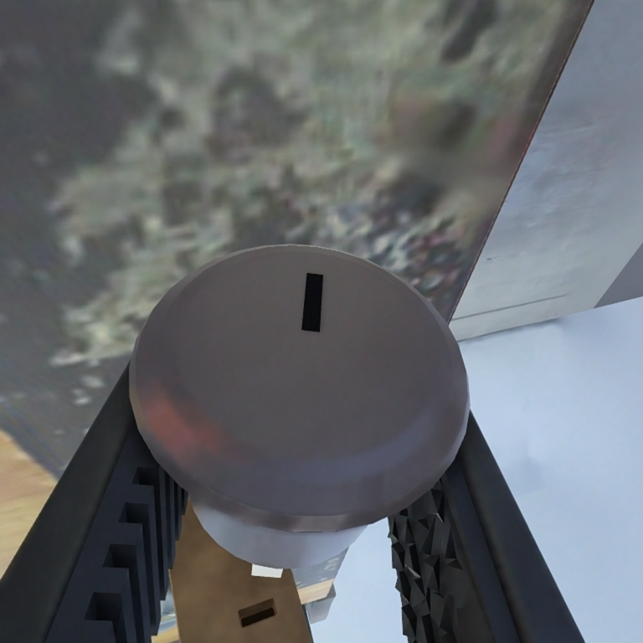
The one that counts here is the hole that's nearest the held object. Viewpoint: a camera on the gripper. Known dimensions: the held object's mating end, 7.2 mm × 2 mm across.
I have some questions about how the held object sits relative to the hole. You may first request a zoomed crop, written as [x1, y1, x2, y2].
[190, 503, 330, 643]
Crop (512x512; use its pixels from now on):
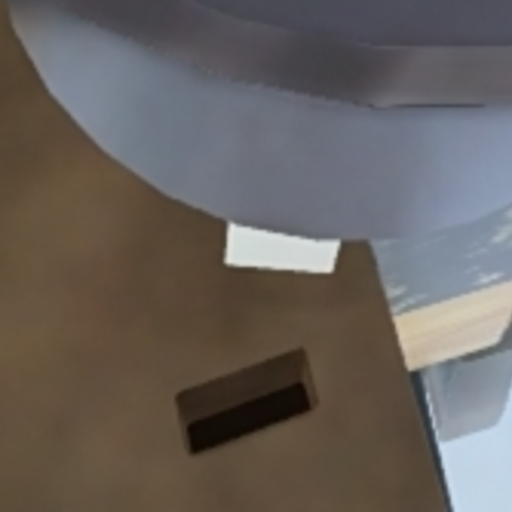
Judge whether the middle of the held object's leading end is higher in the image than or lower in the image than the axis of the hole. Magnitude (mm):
higher, 8.2 mm
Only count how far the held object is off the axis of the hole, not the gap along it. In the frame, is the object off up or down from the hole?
up
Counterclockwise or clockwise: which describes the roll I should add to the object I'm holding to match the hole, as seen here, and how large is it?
Counterclockwise, 22°.
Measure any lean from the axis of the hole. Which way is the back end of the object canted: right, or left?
It's canted right.
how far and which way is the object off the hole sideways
1.7 mm right
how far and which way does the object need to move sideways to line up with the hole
1.7 mm left
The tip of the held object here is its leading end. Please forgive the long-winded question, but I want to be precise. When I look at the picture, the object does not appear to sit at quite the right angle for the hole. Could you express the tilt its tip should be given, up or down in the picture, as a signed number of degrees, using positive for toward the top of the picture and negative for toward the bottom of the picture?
+4°
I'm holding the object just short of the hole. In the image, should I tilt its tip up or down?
Up
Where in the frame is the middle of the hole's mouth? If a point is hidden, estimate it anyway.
[246, 400]
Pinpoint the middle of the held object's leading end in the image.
[280, 253]
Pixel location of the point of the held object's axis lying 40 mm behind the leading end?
[320, 37]
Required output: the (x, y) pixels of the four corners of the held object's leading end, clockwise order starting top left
[228, 233], [335, 242], [332, 274], [224, 265]
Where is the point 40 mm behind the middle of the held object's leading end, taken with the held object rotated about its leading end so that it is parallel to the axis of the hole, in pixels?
[275, 96]
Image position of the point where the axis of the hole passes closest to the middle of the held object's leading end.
[245, 393]
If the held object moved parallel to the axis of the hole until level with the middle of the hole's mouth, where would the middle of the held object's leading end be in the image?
[280, 263]
